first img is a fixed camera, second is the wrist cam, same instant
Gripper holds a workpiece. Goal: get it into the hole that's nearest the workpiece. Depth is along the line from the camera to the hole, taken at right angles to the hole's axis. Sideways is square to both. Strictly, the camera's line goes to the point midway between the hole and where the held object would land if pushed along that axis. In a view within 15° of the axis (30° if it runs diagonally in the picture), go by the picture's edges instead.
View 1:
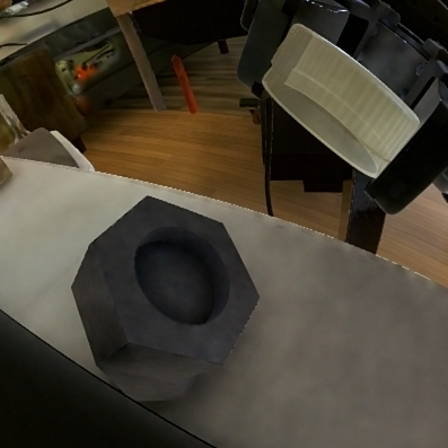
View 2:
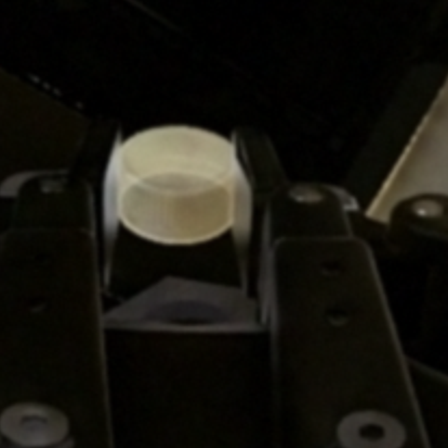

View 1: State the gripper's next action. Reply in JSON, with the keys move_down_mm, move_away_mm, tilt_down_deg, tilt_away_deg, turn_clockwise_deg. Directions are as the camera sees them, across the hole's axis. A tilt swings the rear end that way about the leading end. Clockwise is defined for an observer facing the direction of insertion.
{"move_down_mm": 0.3, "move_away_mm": -6.9, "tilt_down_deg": 5, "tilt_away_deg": -2, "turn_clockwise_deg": 0}
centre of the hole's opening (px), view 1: [185, 272]
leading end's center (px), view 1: [324, 122]
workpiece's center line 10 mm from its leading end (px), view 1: [353, 79]
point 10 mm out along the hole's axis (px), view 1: [204, 253]
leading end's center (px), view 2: [177, 205]
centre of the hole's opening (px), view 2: [185, 335]
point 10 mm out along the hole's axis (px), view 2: [183, 310]
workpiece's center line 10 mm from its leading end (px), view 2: [178, 167]
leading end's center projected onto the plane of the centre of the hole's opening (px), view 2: [189, 354]
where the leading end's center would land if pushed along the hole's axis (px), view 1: [198, 258]
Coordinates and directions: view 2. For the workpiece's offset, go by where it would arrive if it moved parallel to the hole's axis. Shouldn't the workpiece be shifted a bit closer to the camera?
No
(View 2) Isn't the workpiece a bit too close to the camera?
Yes
